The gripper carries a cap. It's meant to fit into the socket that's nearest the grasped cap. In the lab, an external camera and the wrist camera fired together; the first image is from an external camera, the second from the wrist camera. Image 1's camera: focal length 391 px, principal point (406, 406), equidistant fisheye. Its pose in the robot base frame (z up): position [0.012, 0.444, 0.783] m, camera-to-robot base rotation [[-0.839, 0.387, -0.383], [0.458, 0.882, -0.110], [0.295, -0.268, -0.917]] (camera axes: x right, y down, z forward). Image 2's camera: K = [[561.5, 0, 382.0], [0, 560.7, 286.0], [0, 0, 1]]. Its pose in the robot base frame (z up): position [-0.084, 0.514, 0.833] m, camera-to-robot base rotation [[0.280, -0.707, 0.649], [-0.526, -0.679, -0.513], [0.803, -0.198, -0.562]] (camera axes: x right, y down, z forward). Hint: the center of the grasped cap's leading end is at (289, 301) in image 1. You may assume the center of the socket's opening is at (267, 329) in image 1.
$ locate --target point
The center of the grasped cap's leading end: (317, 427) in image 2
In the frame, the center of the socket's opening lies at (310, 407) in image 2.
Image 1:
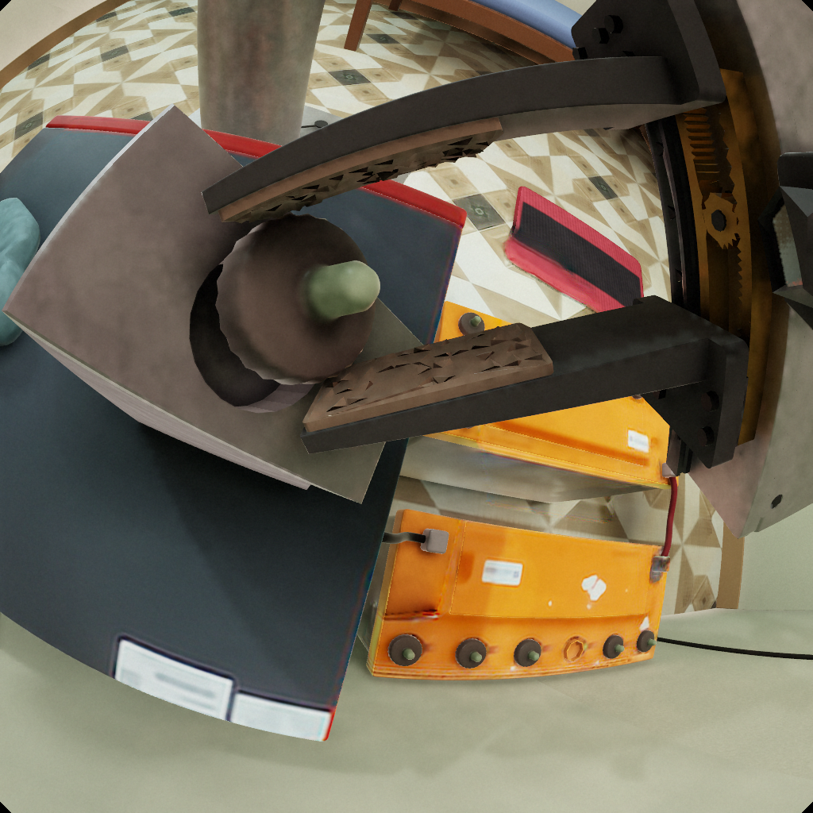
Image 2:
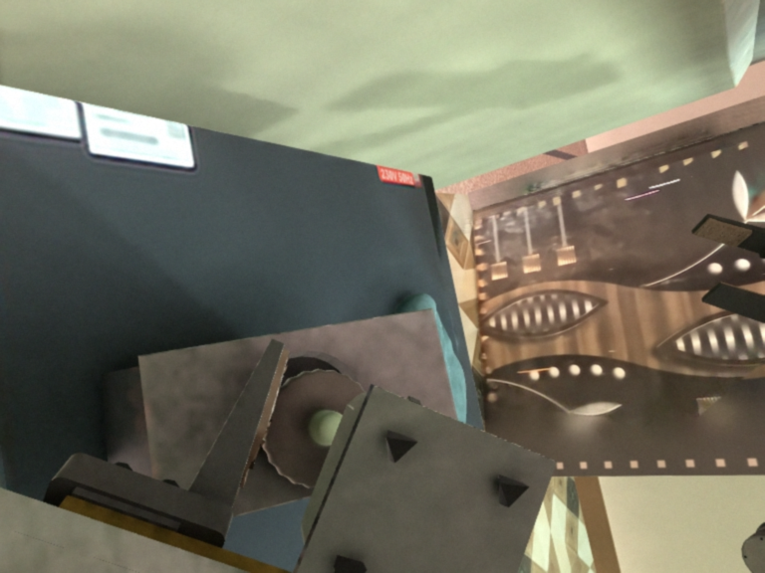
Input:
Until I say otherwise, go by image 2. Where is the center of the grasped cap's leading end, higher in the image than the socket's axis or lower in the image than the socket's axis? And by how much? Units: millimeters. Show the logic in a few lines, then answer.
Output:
Leading end at (317, 427), socket at (310, 407)
Gap along the axis ≈ 4.4 mm
Pushed straight in, it lands at (315, 427)
Its miss has a component of 20.1 px down in the image
Scale that way ≈ 3.16 px/mm
Offset = 20.1 / 3.16 = 6.4 mm
=> Lower, 6.4 mm
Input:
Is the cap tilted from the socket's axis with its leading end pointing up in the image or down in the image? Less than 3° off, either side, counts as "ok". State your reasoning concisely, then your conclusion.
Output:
Leading end at (317, 427)
20 mm back along its center line: (329, 427)
If it were straight, that would be at (329, 426)
The difference has a component of 0.9 px down in the image
At about 3.64 px/mm, that's 0.9 / 3.64 = 0.2 mm
Its back end leans asin(0.2 / 20) = 1° that way, so its leading end points up in the image
=> ok
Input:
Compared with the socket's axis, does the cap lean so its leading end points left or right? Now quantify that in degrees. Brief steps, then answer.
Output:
Leading end at (317, 427)
20 mm back along its center line: (329, 427)
If it were straight, that would be at (329, 426)
The difference has a component of 0.6 px right
At about 3.48 px/mm, that's 0.6 / 3.48 = 0.2 mm
Its back end leans asin(0.2 / 20) = 1° that way, so its leading end points left
=> Left, 1°
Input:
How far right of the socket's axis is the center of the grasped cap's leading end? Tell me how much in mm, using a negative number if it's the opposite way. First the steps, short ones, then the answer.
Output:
Leading end at (317, 427), socket at (310, 407)
Gap along the axis ≈ 4.4 mm
Pushed straight in, it lands at (315, 427)
Its miss has a component of 5.8 px right
Scale that way ≈ 3.06 px/mm
Offset = 5.8 / 3.06 = 1.9 mm
=> 1.9
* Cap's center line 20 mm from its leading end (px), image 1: (350, 287)
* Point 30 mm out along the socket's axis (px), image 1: (359, 318)
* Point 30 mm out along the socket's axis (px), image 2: (326, 402)
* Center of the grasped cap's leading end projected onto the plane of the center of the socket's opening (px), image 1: (279, 304)
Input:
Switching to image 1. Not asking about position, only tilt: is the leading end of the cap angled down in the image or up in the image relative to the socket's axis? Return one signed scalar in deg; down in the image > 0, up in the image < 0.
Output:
1
